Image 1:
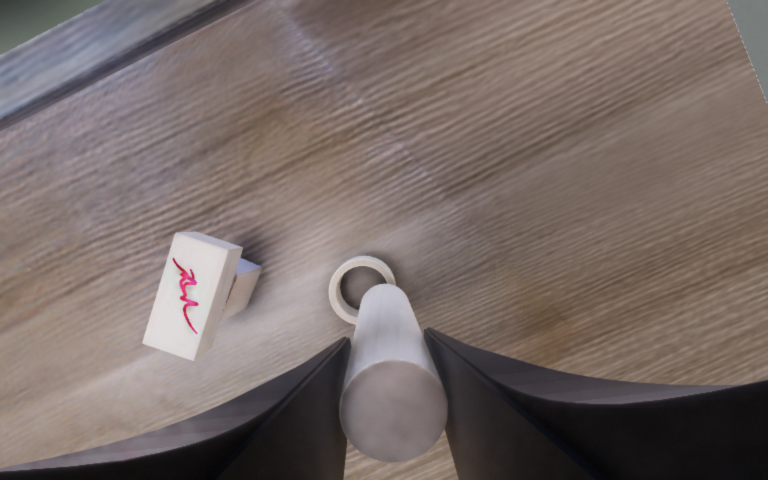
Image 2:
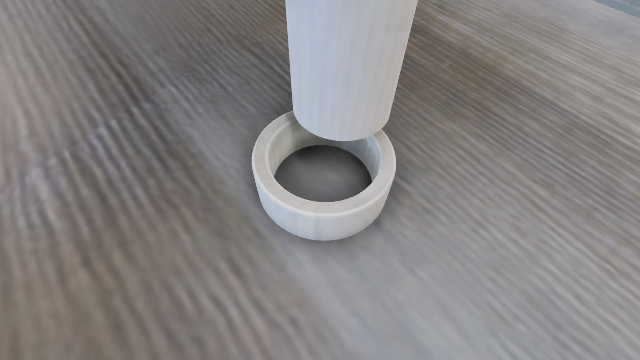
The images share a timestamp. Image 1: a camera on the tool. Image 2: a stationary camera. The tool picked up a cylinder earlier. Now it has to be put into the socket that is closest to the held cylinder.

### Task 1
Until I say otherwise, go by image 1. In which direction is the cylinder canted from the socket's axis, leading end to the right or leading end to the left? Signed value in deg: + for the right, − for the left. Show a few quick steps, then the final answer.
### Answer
Leading end at x=385, y=308
50 mm back along its center line: x=387, y=345
If it were straight, that would be at x=384, y=344
The difference has a component of 3.2 px to the right
At about 2.37 px/mm, that's 3.2 / 2.37 = 1.4 mm
Its rear end leans asin(1.4 / 50) = 2° that way, so its leading end points to the left
Final answer: -2

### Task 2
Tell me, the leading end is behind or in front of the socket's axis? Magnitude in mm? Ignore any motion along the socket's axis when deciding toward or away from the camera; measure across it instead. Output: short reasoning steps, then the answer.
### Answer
Image 1: leading end at x=385, y=308, socket at x=362, y=292
Image 2: leading end at x=341, y=106, socket at x=323, y=152
Let g be the gap along the axis, d the offset away from image 1's camera, and s the offset to the right in image 1
s ≈ 15.2 mm
In image 1 it looks 4.5 mm out along the axis: 0.26 g + 0.95 d - 0.17 s = 4.5
In image 2 it looks 14.6 mm out along the axis: 0.65 g + 0.08 d + 0.76 s = 14.6
Solving: g = 3.9 mm, d = 6.4 mm
Final answer: Behind, 6.4 mm
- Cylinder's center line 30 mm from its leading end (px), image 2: x=350, y=5
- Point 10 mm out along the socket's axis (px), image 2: x=324, y=128
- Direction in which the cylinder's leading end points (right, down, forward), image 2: [-0.02, 0.60, 0.80]
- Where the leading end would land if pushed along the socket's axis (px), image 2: x=340, y=116
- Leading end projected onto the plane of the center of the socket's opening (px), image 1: x=385, y=306

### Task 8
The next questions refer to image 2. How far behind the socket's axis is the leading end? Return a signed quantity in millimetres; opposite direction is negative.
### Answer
+15.9

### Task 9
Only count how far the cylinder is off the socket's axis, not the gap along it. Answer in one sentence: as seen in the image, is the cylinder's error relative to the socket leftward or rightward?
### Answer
Its error is rightward.
